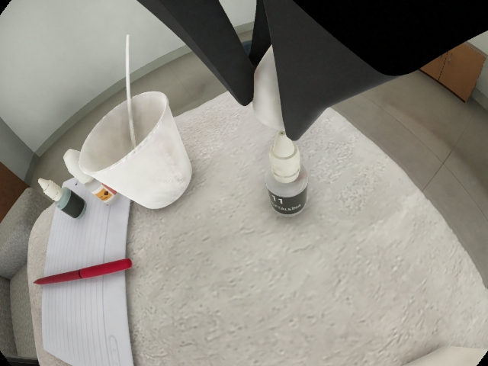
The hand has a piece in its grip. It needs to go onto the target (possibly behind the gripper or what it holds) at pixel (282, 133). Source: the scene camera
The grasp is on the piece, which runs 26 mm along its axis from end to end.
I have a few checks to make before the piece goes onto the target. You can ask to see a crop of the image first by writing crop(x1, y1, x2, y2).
crop(220, 60, 320, 160)
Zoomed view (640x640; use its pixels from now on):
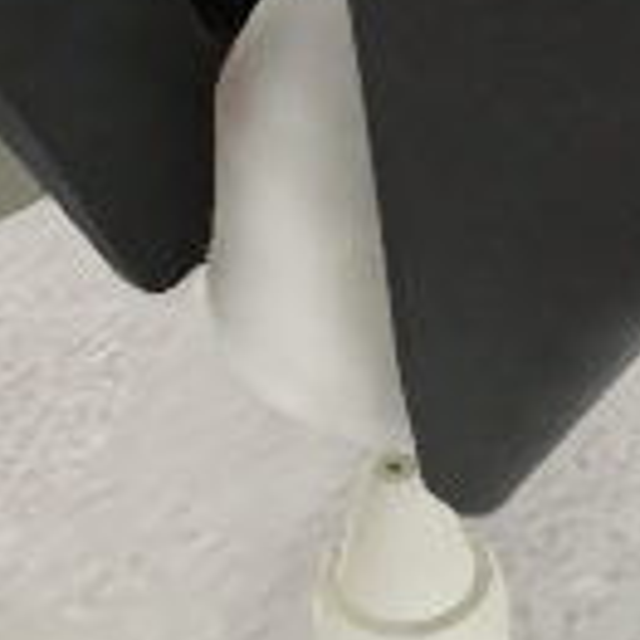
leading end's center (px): (384, 308)
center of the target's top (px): (396, 467)
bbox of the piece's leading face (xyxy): [206, 190, 558, 450]
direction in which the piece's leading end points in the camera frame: [0.03, 0.36, 0.93]
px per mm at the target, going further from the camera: 11.3

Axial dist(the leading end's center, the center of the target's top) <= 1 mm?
no
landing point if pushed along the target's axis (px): (398, 470)

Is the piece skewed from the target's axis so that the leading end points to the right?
no

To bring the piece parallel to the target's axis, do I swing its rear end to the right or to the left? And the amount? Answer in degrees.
10° left

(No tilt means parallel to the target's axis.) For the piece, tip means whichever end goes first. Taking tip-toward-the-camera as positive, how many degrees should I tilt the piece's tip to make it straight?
11 degrees

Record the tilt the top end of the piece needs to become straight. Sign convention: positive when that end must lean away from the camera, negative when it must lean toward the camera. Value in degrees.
11°
